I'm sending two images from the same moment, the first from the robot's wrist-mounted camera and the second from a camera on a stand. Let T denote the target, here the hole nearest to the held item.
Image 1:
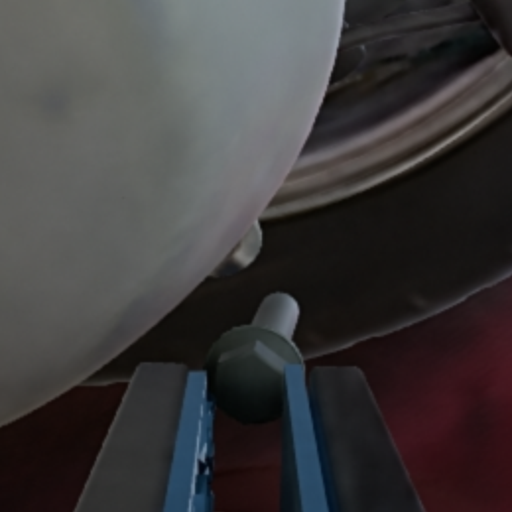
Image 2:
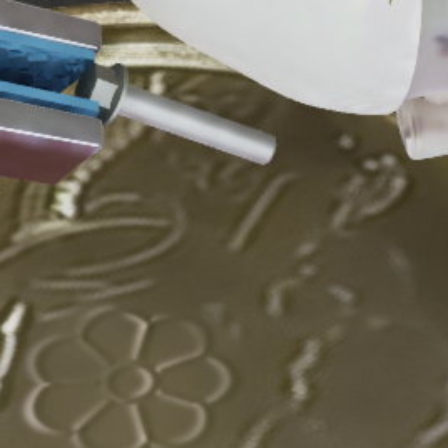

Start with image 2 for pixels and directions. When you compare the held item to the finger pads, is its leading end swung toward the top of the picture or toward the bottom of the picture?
down

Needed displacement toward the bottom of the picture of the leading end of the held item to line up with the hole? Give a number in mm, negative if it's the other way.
-0.5

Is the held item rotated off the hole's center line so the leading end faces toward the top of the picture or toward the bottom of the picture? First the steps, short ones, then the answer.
Leading end at (269, 150)
30 mm back along its center line: (131, 102)
If it were straight, that would be at (114, 180)
The difference has a component of 72.9 px toward the top of the picture
At about 5.35 px/mm, that's 72.9 / 5.35 = 13.6 mm
Its tail end leans asin(13.6 / 30) = 27° that way, so its leading end points toward the bottom of the picture
=> down

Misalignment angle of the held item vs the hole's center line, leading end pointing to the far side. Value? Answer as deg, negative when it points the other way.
20

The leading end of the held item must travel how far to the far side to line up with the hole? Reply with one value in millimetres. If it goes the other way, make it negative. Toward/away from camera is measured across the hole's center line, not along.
8.9

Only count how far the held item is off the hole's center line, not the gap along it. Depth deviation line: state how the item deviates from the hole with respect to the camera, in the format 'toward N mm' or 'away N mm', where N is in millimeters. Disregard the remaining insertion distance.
toward 8.9 mm
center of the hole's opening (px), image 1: (221, 245)
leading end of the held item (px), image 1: (279, 310)
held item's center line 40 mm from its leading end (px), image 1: (248, 389)
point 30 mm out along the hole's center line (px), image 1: (254, 357)
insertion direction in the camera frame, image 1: [-0.20, -0.63, 0.75]
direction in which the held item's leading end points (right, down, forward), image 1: [0.11, -0.21, 0.97]
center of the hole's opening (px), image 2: (405, 122)
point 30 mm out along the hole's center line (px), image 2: (254, 150)
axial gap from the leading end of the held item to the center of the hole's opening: 28.6 mm
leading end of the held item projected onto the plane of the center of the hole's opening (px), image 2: (415, 122)
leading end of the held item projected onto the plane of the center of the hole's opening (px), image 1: (243, 206)
